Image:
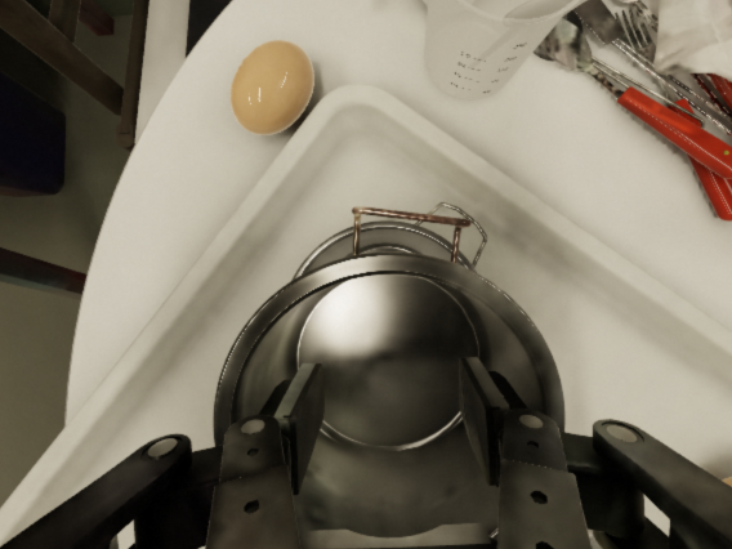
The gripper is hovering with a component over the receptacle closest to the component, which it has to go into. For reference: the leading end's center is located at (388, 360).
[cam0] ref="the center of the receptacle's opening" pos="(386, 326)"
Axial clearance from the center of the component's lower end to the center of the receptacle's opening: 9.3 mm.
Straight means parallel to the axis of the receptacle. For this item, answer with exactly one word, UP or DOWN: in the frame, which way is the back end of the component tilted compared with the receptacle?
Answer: DOWN
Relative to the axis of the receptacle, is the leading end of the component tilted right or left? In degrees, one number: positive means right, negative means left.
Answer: -0.3
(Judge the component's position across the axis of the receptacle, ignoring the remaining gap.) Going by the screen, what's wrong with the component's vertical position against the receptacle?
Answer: It's low
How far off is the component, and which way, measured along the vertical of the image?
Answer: 12.7 mm toward the bottom
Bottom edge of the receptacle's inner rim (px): (386, 430)
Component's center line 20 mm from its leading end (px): (389, 384)
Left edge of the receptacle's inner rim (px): (287, 326)
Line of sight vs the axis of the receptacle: 8.2°
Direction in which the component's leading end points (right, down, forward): [-0.01, -0.08, 1.00]
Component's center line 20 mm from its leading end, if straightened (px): (388, 373)
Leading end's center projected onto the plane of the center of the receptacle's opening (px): (387, 354)
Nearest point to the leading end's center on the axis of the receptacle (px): (387, 329)
